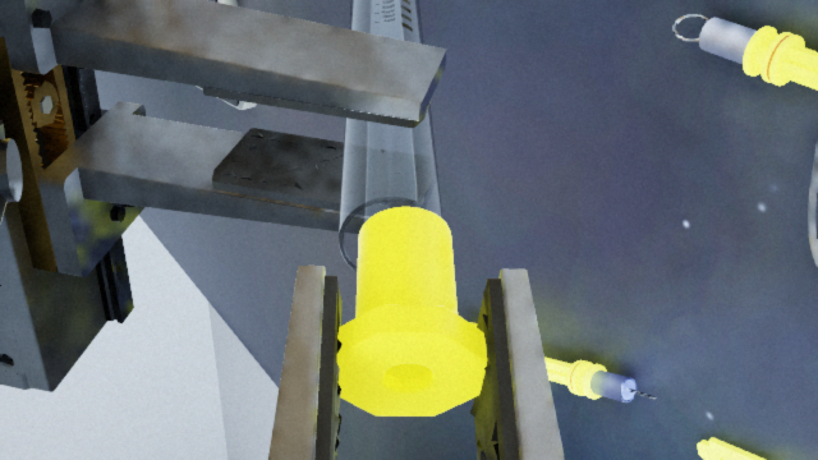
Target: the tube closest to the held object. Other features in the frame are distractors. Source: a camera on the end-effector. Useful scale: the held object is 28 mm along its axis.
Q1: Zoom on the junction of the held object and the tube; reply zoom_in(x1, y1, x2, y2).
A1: zoom_in(200, 80, 570, 450)
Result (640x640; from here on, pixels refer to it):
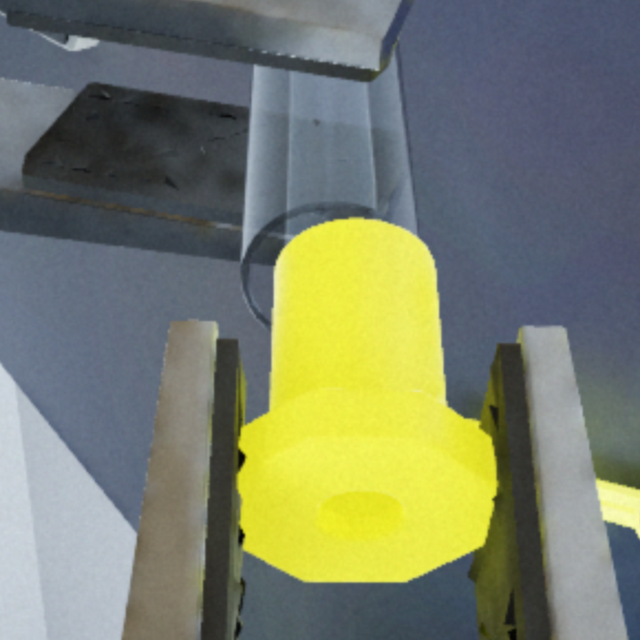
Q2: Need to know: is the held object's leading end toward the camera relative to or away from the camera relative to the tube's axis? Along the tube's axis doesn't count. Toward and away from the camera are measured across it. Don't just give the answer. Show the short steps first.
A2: Leading end at [354, 271], tube at [332, 280]
Gap along the axis ≈ 2.7 mm
Pushed straight in, it lands at [354, 255]
Its miss has a component of 24.3 px toward the camera
Scale that way ≈ 7.95 px/mm
Offset = 24.3 / 7.95 = 3.1 mm
So: toward
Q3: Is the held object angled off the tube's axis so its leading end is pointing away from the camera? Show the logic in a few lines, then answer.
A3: If it were straight, the held object would be seen about 37° from end-on
It's seen about 49° from end-on
Its back end leans 49 - 37 = 12° away from the camera, so its leading end points toward the camera
So: no
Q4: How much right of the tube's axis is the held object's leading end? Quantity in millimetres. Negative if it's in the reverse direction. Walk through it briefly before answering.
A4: Leading end at [354, 271], tube at [332, 280]
Gap along the axis ≈ 2.7 mm
Pushed straight in, it lands at [354, 255]
Its miss has a component of 22.7 px right
Scale that way ≈ 9.84 px/mm
Offset = 22.7 / 9.84 = 2.3 mm
So: 2.3
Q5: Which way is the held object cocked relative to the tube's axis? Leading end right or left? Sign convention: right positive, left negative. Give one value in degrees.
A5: 1
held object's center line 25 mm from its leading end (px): [359, 483]
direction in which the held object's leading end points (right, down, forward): [-0.02, -0.75, 0.66]
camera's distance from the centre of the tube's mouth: 15.9 cm
